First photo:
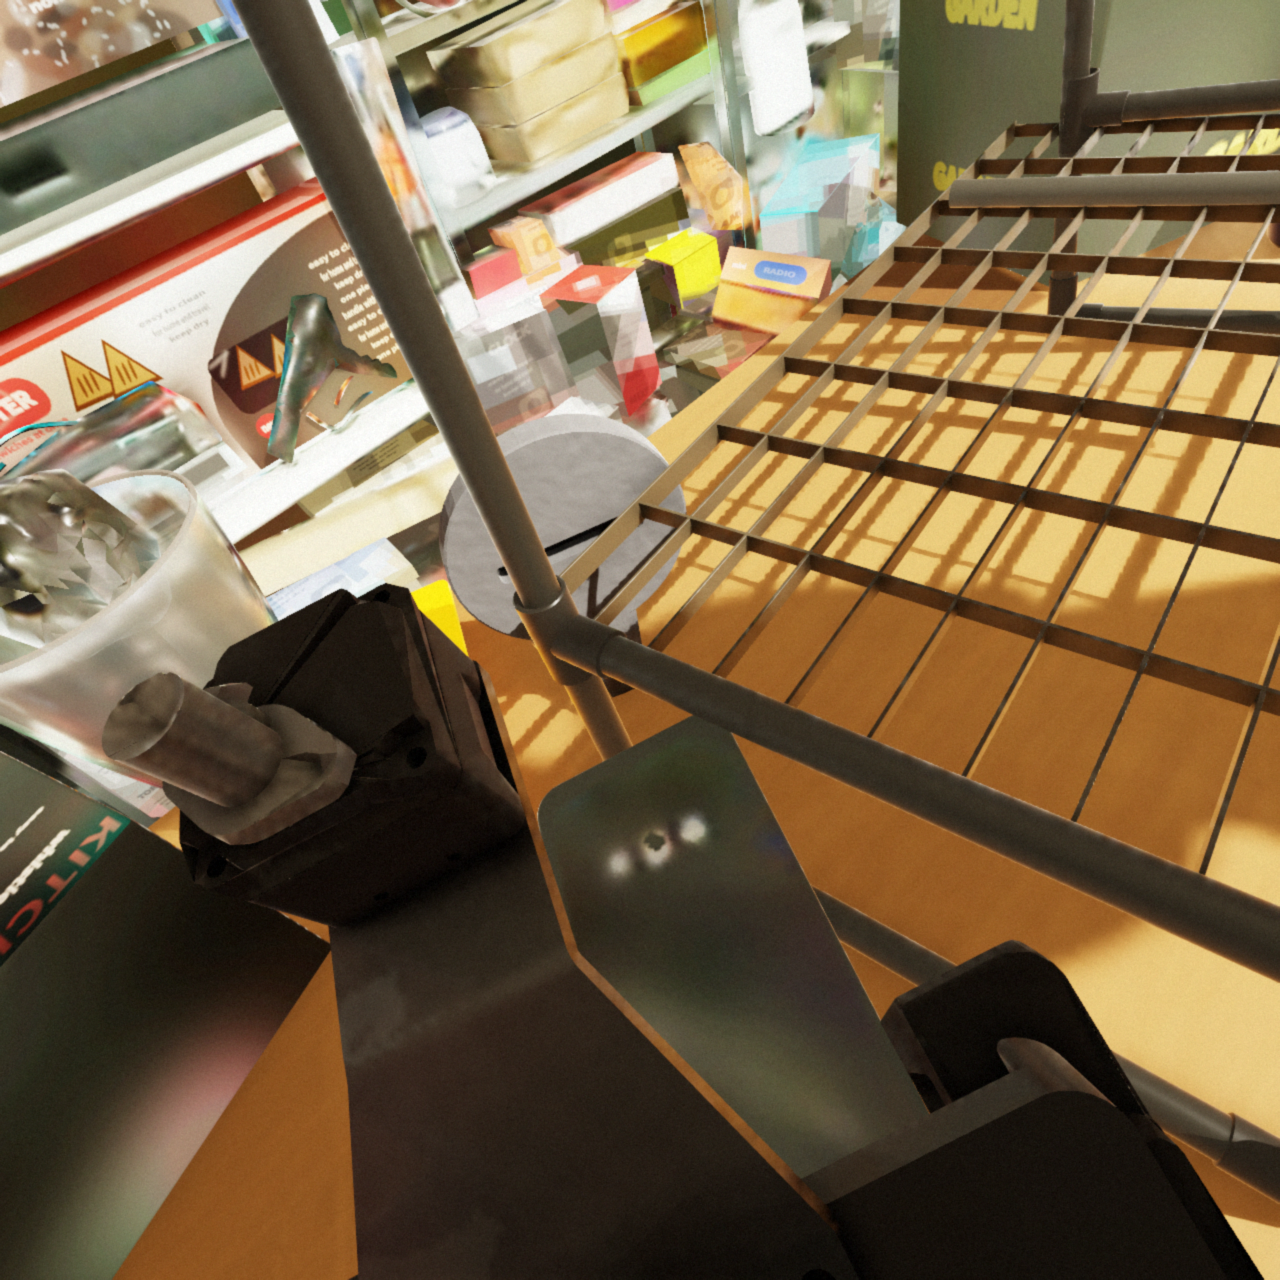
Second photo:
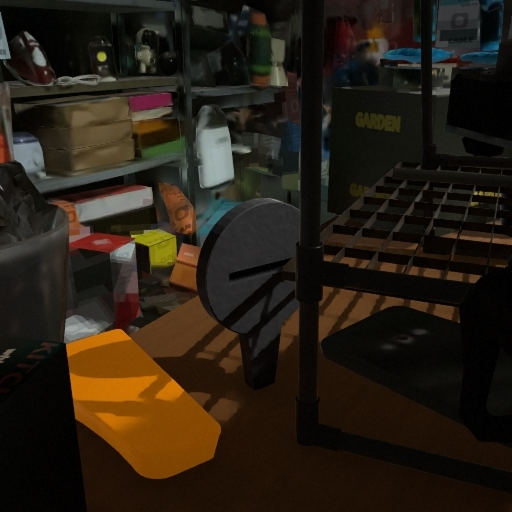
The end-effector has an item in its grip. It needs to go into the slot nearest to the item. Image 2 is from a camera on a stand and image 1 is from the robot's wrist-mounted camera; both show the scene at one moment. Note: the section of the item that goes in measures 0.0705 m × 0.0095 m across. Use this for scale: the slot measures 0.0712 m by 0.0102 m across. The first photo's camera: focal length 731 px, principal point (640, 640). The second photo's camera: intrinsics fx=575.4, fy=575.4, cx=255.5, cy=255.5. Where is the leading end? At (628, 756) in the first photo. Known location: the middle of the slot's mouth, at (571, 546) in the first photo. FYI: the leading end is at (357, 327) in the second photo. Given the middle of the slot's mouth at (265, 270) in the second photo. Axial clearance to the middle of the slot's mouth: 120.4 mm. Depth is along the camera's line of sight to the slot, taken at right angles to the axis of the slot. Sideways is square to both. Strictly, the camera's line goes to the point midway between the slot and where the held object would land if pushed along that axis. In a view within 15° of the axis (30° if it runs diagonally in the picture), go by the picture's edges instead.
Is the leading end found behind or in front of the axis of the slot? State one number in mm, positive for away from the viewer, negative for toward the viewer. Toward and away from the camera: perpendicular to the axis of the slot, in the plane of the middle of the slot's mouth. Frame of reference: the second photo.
-13.2
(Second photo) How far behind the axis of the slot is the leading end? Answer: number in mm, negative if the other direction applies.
-13.2
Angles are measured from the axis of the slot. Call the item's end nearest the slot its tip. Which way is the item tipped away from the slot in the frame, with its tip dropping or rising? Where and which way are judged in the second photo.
dropping
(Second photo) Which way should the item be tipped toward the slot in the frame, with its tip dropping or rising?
rising
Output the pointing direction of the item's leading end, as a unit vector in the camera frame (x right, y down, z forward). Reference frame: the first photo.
[-0.25, -0.57, 0.78]
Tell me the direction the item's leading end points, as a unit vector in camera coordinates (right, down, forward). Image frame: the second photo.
[-0.52, -0.15, 0.84]
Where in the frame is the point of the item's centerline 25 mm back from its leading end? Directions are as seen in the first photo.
(647, 811)
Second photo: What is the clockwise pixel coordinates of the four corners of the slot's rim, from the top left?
(229, 273), (299, 255), (299, 267), (229, 285)
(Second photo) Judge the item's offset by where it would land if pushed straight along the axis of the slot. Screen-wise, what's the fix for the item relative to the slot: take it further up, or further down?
Take it further up on the screen.
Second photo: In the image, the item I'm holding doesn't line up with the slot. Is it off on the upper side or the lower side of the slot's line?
lower
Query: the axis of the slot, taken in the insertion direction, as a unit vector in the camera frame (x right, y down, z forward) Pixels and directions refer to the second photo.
[-0.58, -0.28, 0.77]
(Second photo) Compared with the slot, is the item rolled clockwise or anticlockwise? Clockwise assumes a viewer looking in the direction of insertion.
anticlockwise
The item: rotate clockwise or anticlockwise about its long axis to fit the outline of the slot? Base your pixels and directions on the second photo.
clockwise
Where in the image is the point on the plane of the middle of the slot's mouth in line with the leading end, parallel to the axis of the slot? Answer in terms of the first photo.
(540, 557)
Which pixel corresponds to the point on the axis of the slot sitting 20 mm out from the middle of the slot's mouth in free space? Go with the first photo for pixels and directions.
(584, 571)
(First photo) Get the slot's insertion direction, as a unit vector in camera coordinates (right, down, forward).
[-0.34, -0.65, 0.68]
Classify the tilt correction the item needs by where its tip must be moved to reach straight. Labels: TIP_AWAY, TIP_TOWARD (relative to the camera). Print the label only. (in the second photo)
TIP_TOWARD
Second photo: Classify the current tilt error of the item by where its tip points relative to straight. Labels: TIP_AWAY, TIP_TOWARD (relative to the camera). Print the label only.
TIP_AWAY
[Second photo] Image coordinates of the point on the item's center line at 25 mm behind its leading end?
(384, 338)
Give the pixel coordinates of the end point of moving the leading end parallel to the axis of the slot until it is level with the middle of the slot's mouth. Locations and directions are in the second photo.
(250, 272)
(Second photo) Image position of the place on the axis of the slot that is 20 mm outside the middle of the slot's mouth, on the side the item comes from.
(280, 277)
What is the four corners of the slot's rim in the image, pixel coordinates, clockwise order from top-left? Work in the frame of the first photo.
(495, 569), (639, 506), (644, 523), (504, 585)
